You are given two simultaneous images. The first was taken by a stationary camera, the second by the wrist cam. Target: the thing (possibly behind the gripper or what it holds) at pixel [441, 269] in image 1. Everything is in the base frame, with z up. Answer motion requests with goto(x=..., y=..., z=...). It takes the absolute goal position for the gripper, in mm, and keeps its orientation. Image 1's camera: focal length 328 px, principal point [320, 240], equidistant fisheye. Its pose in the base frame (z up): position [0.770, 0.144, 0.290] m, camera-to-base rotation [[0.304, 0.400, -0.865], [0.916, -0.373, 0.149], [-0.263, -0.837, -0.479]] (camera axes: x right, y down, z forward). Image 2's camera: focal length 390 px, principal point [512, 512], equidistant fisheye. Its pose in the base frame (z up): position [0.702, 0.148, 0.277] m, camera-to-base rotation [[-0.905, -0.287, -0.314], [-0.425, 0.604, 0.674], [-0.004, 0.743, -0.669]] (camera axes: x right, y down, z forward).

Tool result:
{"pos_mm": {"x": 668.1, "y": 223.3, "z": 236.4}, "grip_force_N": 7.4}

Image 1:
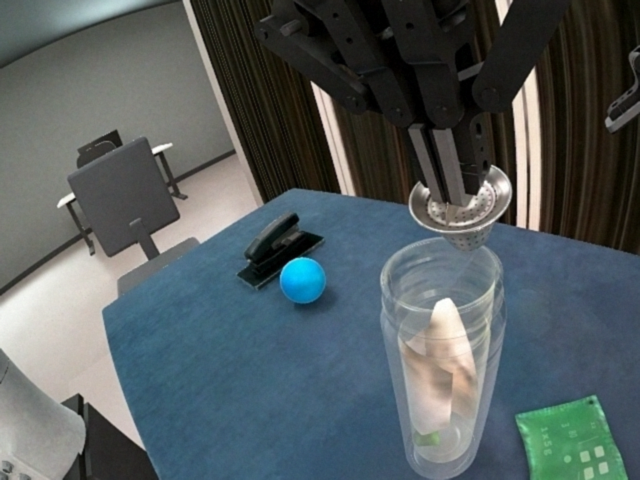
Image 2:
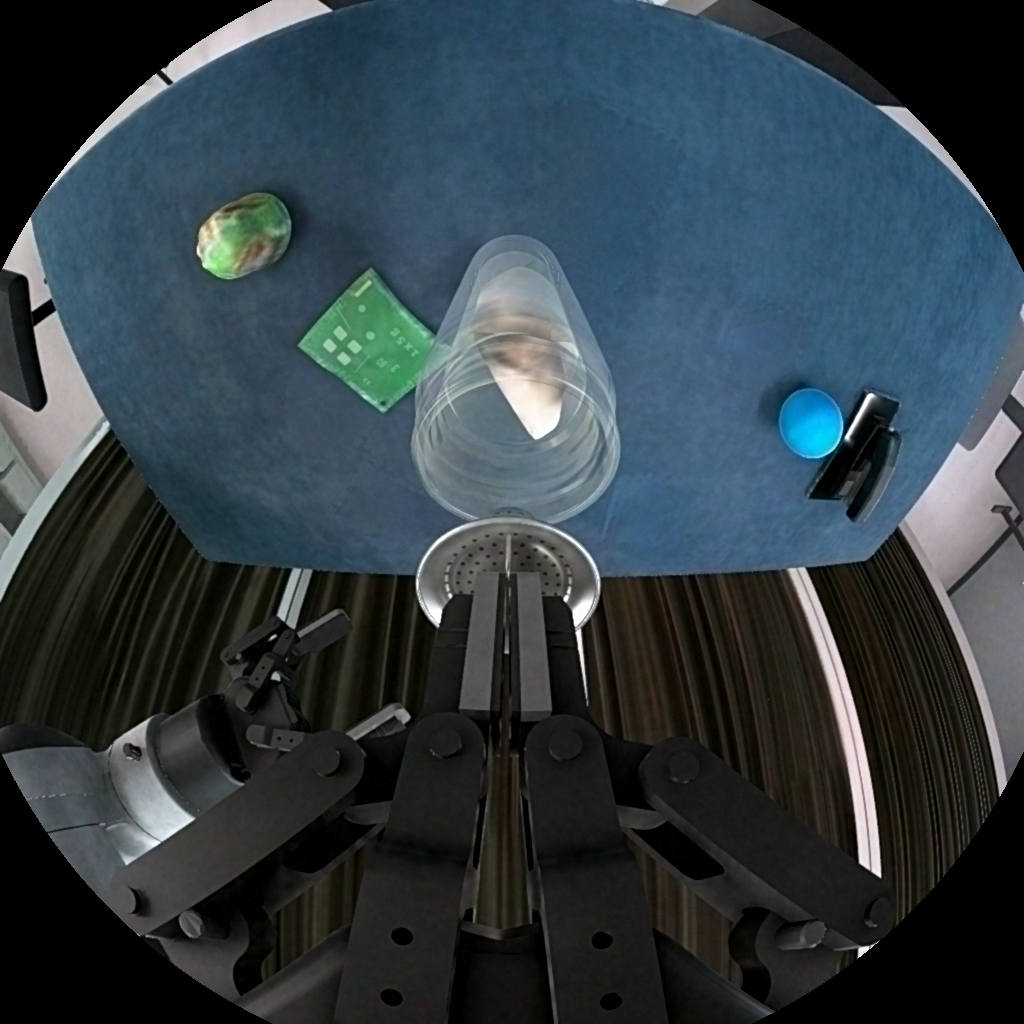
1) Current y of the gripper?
223.3
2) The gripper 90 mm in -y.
goto(x=668.1, y=133.3, z=236.4)
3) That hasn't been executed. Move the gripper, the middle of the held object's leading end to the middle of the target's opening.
goto(x=677.5, y=199.2, z=233.4)
